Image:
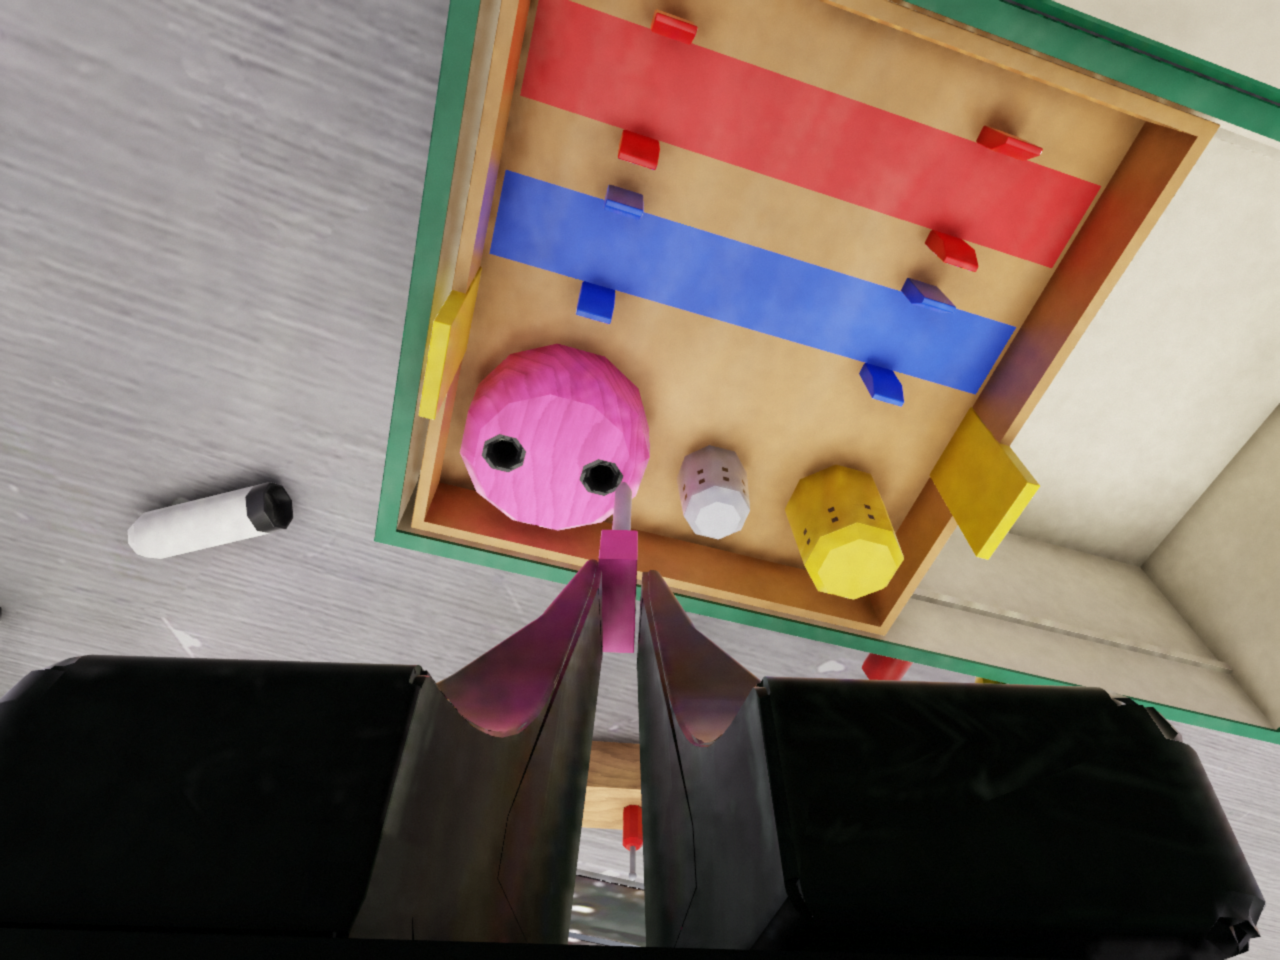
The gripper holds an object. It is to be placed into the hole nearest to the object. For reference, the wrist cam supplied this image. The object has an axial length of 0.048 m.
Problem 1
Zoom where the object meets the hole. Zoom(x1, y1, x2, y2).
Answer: zoom(560, 440, 690, 570)
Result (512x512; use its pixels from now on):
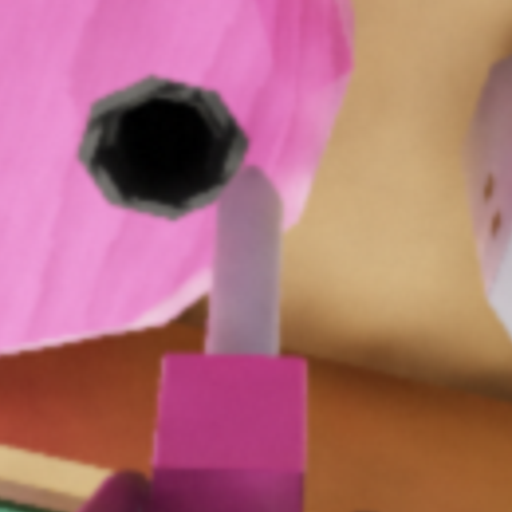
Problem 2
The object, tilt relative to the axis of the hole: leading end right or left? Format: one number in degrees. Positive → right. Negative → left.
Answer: 1
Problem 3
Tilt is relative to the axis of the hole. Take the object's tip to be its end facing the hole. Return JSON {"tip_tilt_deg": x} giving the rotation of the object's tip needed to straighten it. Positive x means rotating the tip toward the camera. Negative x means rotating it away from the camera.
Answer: {"tip_tilt_deg": 5}
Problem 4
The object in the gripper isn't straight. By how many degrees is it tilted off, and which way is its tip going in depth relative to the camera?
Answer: 5°, tip away from the camera
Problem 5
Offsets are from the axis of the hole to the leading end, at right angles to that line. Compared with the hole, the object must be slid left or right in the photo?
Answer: Left
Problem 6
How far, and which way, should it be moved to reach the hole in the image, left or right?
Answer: 6 mm left
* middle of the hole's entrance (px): (163,149)
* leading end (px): (252,175)
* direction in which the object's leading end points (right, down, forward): [0.01, -0.47, 0.88]
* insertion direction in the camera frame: [0.00, -0.55, 0.83]
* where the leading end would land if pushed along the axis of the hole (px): (252,157)
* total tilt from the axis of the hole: 5°
